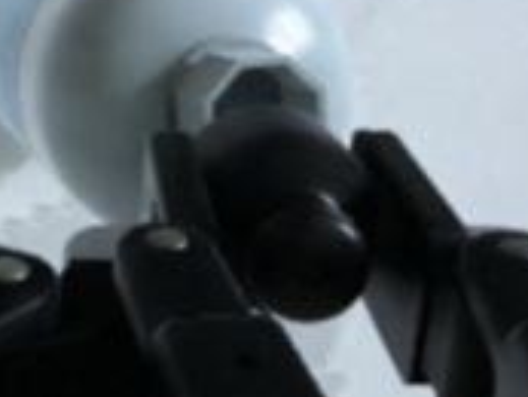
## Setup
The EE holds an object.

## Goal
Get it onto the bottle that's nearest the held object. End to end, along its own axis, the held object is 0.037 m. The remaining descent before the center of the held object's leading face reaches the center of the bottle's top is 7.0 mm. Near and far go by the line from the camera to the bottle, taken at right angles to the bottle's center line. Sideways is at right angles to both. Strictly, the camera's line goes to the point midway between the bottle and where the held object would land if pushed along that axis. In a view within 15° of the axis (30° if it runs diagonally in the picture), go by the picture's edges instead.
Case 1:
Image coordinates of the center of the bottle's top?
[266, 120]
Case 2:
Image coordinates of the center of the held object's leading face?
[260, 185]
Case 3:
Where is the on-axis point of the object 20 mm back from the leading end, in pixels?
[286, 228]
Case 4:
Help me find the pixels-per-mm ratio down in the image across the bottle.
6.1
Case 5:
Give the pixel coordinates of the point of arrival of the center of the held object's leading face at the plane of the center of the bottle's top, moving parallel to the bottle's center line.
[245, 176]
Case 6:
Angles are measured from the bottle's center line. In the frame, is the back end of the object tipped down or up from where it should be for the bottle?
down
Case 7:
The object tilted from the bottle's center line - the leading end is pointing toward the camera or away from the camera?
Away
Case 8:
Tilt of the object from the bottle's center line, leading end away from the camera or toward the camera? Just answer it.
Away
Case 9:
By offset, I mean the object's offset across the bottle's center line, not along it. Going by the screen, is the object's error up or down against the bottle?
The error is down on the screen.
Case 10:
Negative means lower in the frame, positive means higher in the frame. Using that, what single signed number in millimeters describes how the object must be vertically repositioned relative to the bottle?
+9.9 mm
